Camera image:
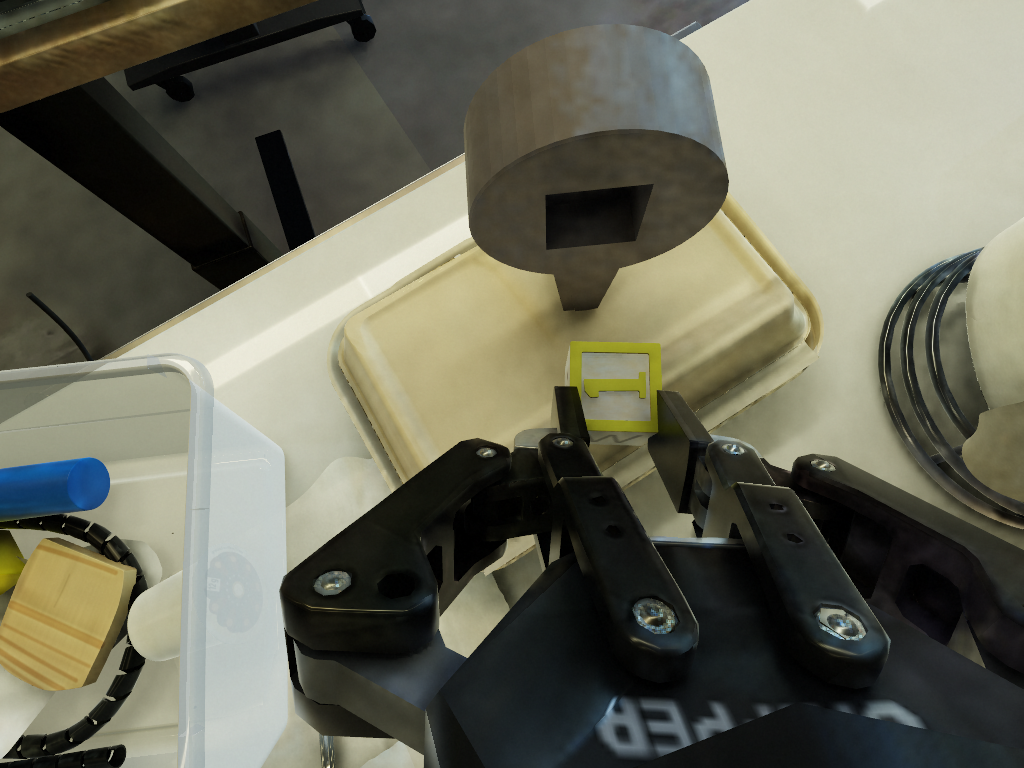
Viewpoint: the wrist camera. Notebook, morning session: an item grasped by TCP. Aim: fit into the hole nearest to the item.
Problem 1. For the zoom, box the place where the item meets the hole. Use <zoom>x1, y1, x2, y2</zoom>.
<zoom>380, 100, 820, 540</zoom>
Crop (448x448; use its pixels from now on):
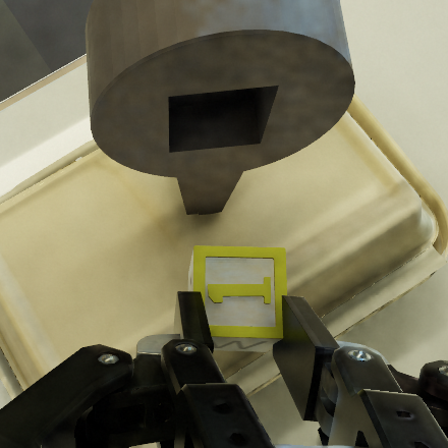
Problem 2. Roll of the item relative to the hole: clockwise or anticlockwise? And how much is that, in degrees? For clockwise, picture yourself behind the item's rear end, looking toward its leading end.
2° clockwise
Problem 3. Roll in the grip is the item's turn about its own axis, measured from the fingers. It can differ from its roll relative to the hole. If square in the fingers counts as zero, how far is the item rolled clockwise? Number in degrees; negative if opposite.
-3
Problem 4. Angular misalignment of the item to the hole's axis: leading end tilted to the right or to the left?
right
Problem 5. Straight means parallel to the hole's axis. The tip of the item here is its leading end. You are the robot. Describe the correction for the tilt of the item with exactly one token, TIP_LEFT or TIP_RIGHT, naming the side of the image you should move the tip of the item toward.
TIP_LEFT
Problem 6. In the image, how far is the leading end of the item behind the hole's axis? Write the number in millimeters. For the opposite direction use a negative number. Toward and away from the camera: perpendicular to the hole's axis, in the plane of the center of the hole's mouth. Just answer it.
25.0
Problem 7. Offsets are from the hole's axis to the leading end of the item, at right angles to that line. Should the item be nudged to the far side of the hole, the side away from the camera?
No
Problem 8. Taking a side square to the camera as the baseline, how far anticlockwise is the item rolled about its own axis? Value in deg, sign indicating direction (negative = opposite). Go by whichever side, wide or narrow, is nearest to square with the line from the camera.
-8
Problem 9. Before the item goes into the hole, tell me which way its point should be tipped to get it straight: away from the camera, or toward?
Toward
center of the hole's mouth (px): (218, 122)
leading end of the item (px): (232, 261)
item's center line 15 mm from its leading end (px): (233, 303)
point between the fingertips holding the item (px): (235, 323)
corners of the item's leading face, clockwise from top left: (193, 245), (285, 247), (266, 274), (188, 272)
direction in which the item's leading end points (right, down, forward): [0.04, -0.97, 0.25]
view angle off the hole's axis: 60°
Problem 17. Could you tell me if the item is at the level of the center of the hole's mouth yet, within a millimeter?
no
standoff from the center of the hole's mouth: 38.9 mm
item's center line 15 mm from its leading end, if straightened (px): (237, 303)
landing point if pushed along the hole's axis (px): (220, 158)
